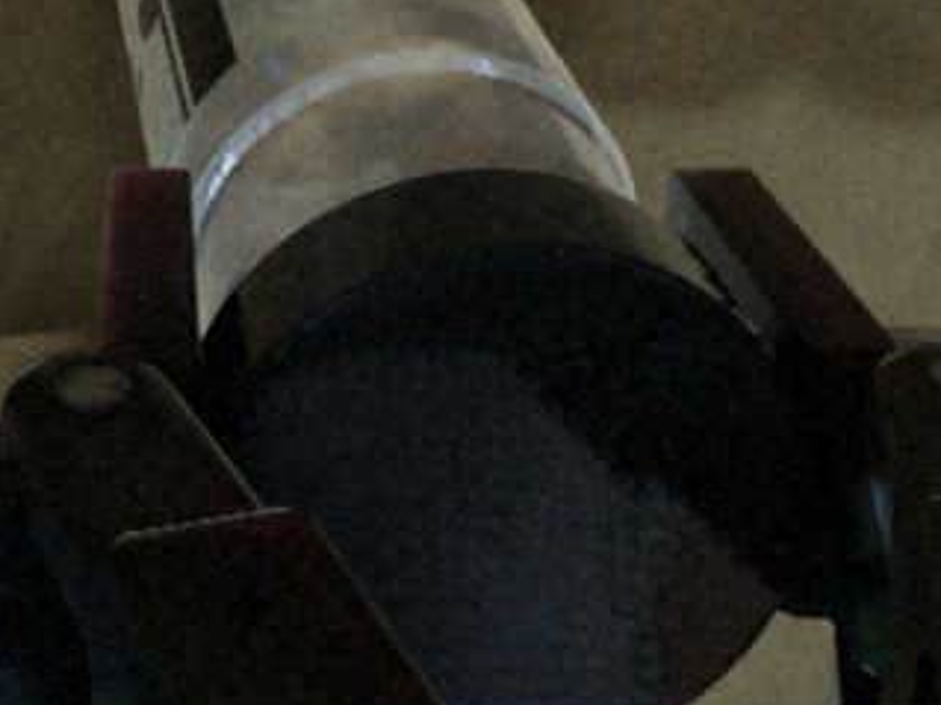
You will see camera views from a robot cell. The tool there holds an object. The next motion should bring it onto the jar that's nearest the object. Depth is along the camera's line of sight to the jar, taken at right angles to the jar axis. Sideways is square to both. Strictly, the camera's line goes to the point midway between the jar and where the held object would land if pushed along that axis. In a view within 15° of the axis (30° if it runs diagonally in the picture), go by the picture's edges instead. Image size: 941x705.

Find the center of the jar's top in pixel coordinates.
[442, 344]

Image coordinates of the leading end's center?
[466, 431]

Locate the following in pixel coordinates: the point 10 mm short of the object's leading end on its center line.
[495, 507]

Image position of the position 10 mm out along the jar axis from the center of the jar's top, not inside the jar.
[471, 417]

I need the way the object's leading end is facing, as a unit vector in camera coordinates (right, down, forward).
[-0.03, -0.35, 0.94]

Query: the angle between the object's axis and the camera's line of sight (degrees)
35°

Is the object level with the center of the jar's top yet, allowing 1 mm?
no

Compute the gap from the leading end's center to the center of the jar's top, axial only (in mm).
15.0 mm

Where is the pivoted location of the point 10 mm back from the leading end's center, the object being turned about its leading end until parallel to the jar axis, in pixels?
[500, 519]

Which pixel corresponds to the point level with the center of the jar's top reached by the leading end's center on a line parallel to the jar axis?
[423, 318]

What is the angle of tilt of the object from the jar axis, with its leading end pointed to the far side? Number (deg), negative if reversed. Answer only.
6

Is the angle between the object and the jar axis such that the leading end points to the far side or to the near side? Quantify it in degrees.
far side, 6°

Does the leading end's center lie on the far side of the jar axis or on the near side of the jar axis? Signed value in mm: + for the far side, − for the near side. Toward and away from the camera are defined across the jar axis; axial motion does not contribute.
-3.2

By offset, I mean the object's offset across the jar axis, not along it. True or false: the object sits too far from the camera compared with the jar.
False

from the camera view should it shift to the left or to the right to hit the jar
to the right

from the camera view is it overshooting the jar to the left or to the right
to the left
